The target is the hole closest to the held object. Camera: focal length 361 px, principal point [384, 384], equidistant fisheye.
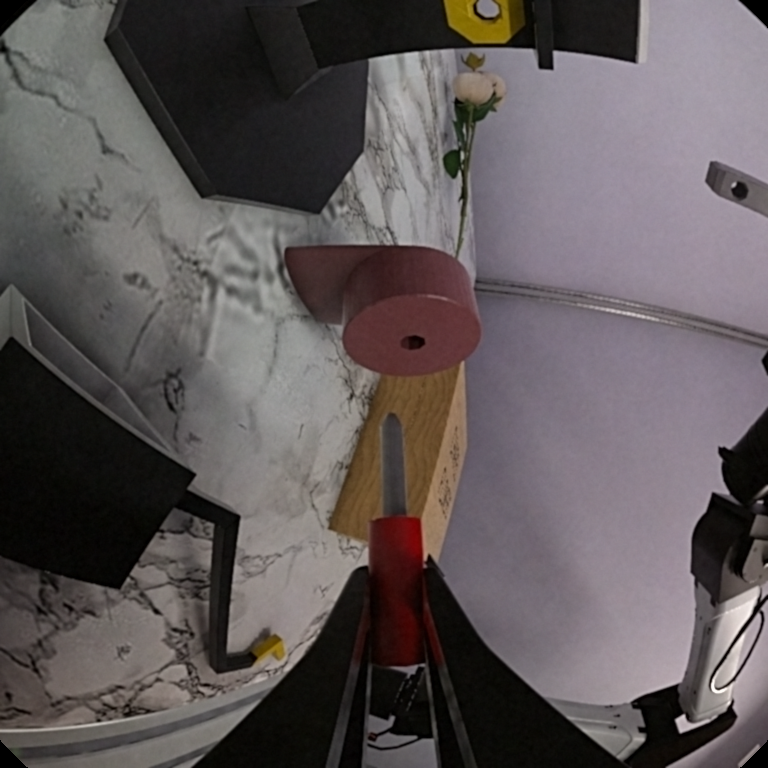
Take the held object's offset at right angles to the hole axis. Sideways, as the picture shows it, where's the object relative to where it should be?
Too far left

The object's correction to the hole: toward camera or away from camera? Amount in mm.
Away from camera, 2.7 mm.

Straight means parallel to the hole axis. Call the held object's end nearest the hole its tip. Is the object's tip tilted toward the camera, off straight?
No.

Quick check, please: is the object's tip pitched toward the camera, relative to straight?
No
